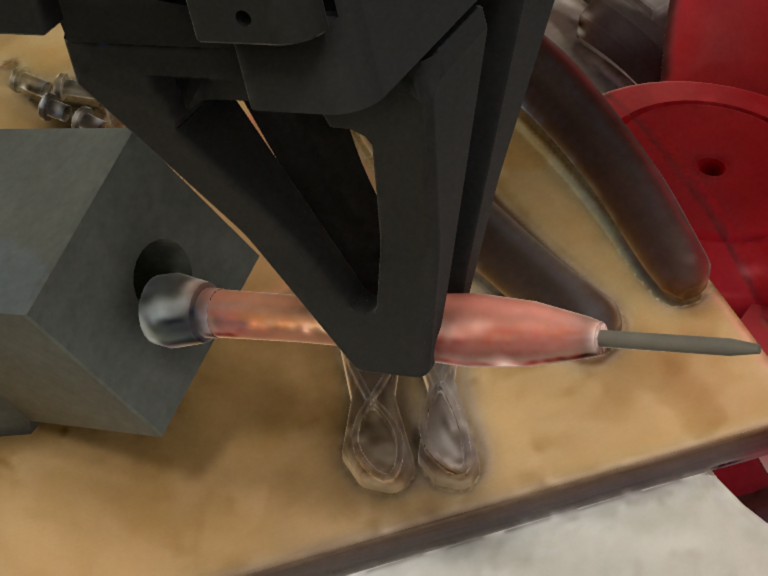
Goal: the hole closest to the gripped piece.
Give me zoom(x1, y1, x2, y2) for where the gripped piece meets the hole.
zoom(0, 80, 400, 480)
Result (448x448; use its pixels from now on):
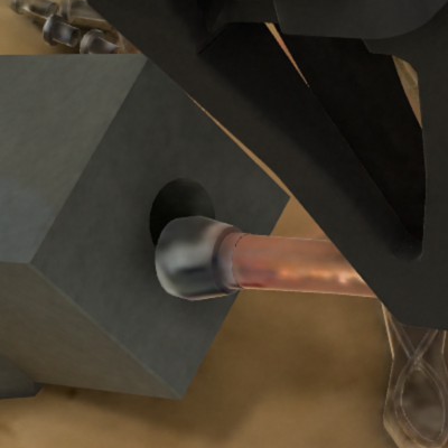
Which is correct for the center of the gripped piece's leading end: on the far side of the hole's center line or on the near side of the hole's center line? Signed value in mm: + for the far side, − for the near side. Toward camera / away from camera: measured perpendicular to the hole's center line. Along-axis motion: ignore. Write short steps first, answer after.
Leading end at [168, 256], hole at [182, 221]
Gap along the axis ≈ 3.7 mm
Pushed straight in, it lands at [154, 255]
Its miss has a component of 25.9 px to the near side
Scale that way ≈ 4.58 px/mm
Offset = 25.9 / 4.58 = 5.7 mm
Answer: -5.7
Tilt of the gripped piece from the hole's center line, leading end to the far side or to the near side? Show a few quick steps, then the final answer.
If it were straight, the gripped piece would be seen about 41° from end-on
It's seen about 55° from end-on
Its rear end leans 55 - 41 = 14° to the far side, so its leading end points to the near side
Answer: Near side
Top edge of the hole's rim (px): [185, 177]
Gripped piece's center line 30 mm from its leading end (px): [322, 266]
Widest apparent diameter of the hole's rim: 86 px
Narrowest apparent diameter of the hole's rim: 65 px
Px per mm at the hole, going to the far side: 4.5
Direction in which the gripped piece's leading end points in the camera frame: [-0.86, -0.05, 0.50]
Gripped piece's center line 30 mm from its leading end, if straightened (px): [293, 264]
